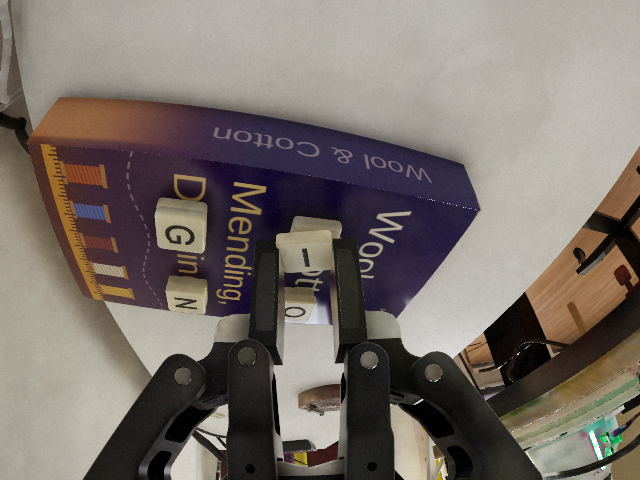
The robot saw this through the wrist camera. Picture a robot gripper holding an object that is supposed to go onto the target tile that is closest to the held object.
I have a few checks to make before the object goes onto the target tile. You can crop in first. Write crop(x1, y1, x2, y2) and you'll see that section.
crop(250, 170, 370, 290)
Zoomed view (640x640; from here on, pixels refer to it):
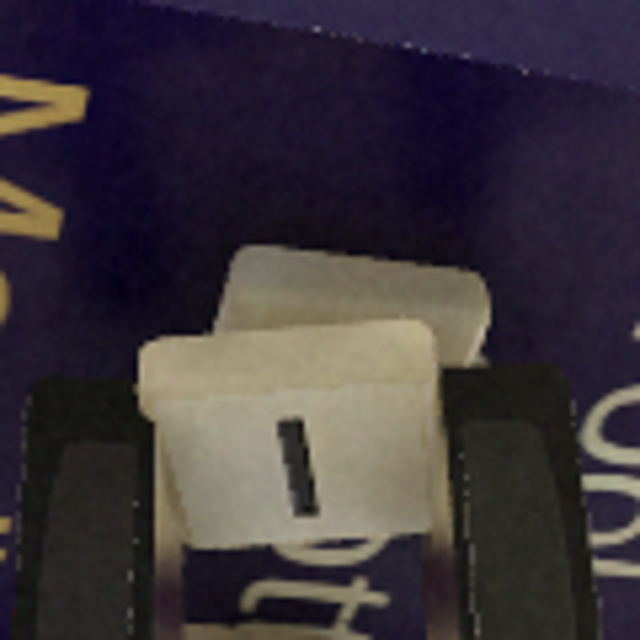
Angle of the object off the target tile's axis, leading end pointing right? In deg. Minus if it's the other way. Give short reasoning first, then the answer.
Leading end at [298, 417]
10 mm back along its center line: [300, 538]
If it were straight, that would be at [308, 532]
The difference has a component of 8.9 px left
At about 15.4 px/mm, that's 8.9 / 15.4 = 0.6 mm
Its tail end leans asin(0.6 / 10) = 3° that way, so its leading end points right
So: 3
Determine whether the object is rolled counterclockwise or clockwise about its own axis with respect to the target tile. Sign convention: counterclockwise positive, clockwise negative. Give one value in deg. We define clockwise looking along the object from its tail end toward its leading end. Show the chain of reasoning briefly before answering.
Across its leading end, its midline runs from [160, 428] to [438, 406]
Matched to the target tile, that would run from [159, 399] to [433, 434]
So it's rolled about 19° counterclockwise
So: 19
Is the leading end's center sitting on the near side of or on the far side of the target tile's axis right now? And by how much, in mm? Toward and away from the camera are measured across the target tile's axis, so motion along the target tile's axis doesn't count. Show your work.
Leading end at [298, 417], target tile at [339, 388]
Gap along the axis ≈ 8.9 mm
Pushed straight on, it lands at [290, 324]
Its miss has a component of 68.0 px to the near side
Scale that way ≈ 9.36 px/mm
Offset = 68.0 / 9.36 = 7.3 mm
So: near side, 7.3 mm
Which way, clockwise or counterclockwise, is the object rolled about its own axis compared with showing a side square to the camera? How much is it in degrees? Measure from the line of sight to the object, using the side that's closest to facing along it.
counterclockwise, 6 deg
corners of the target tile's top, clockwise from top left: [237, 281], [500, 311], [428, 481], [190, 459]
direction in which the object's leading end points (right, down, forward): [-0.04, -0.77, 0.63]
